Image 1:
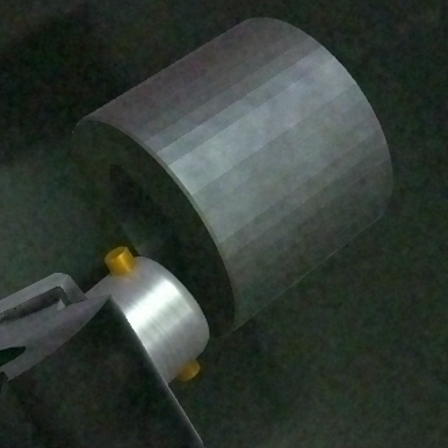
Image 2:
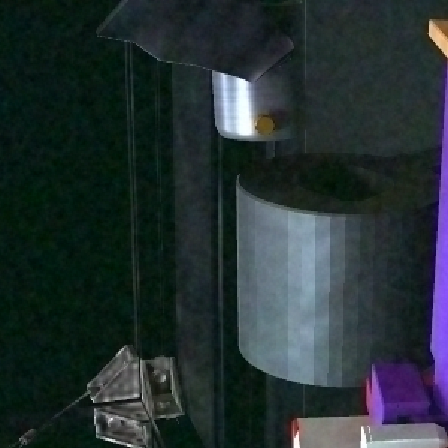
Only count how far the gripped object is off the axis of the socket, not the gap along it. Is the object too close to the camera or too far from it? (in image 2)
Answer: Too far
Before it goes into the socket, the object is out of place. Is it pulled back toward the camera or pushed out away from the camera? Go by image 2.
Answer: Pushed out
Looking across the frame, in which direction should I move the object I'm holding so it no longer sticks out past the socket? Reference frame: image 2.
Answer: To the right.
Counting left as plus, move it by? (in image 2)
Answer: -18 mm
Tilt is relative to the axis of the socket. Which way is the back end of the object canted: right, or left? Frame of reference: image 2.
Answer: It's canted left.
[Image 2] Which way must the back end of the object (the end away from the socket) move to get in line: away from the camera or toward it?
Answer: Toward it
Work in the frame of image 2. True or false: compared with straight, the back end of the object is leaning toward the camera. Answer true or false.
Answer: false
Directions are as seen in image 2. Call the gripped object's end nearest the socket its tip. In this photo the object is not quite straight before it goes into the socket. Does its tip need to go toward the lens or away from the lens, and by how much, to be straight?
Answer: Away from the lens, 4°
